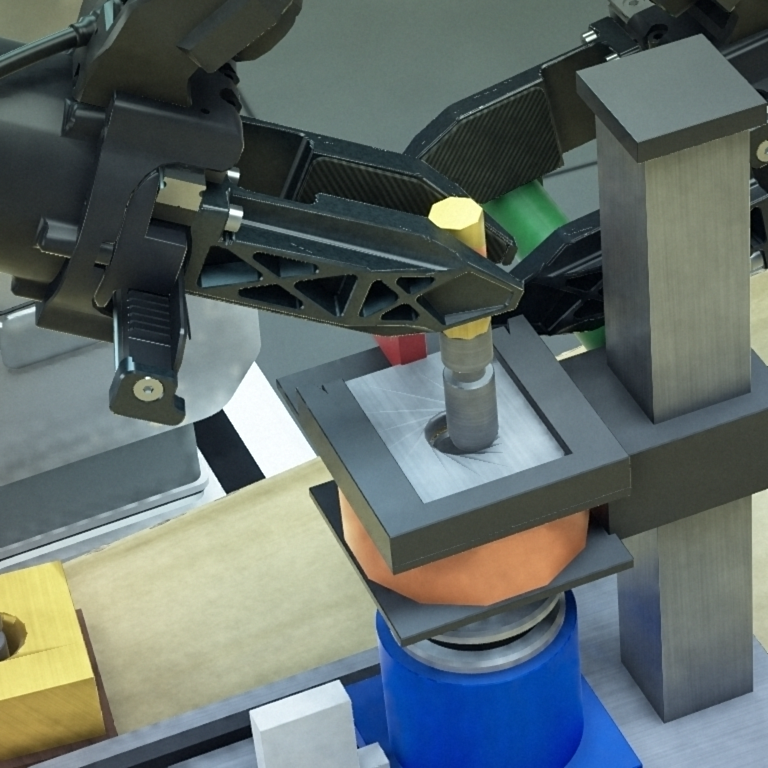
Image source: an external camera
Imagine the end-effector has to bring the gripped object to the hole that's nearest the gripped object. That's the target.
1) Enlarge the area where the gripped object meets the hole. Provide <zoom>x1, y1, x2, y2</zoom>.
<zoom>320, 250, 570, 500</zoom>
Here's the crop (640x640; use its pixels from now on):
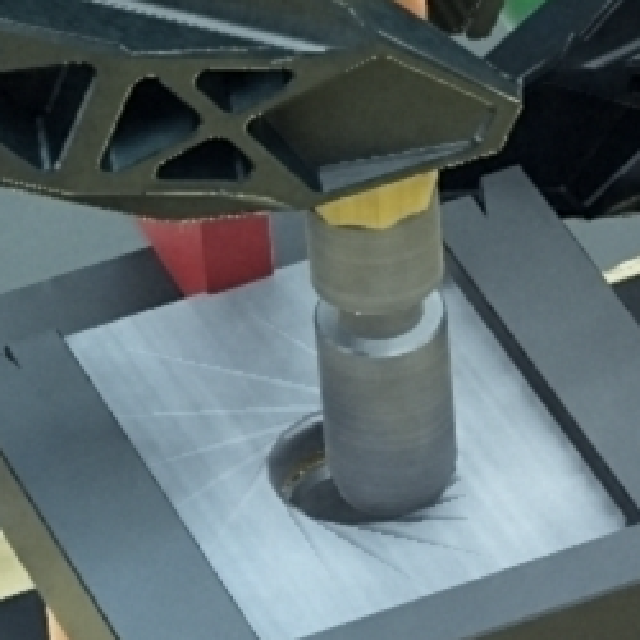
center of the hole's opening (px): (361, 462)
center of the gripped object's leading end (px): (394, 481)
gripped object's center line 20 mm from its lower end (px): (380, 314)
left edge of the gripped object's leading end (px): (334, 486)
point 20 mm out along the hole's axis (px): (346, 294)
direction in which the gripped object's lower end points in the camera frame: [0.08, 0.76, 0.64]
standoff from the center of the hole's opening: 0.9 mm
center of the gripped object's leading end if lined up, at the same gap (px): (360, 455)
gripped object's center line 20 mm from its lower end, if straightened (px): (379, 312)
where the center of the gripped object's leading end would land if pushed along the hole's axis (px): (394, 488)

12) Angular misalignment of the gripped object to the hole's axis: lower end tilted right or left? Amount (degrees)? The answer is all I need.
0°

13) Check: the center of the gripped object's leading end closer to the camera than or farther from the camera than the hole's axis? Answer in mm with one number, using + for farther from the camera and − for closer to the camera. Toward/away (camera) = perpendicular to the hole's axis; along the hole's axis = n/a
-4.1

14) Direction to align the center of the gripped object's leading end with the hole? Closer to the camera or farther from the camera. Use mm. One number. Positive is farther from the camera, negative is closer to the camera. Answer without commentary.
4.1

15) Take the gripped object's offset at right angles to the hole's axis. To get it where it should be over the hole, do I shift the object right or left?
left

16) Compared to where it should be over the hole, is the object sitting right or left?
right
